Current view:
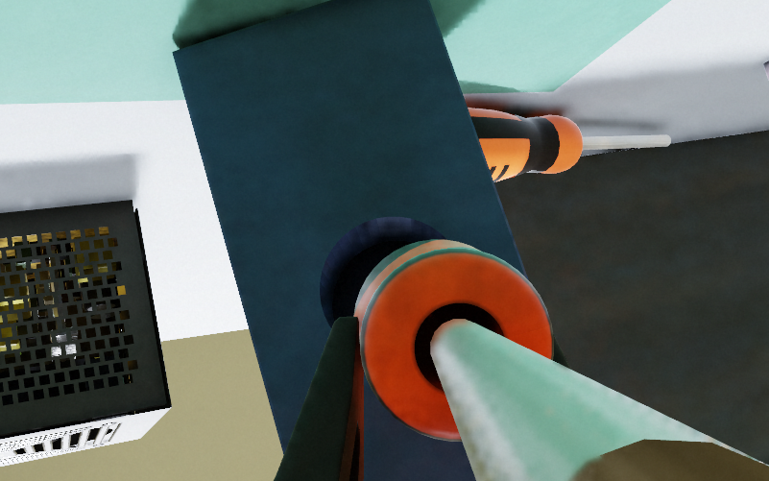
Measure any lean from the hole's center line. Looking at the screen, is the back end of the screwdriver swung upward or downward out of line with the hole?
downward
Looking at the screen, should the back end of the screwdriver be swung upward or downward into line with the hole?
upward
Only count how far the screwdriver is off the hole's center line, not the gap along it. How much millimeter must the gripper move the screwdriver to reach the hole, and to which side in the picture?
8.9 mm to the left
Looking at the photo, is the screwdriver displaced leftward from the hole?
No
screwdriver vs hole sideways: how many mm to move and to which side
8.9 mm, left
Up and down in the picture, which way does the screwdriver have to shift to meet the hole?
Up
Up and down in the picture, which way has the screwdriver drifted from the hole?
Down
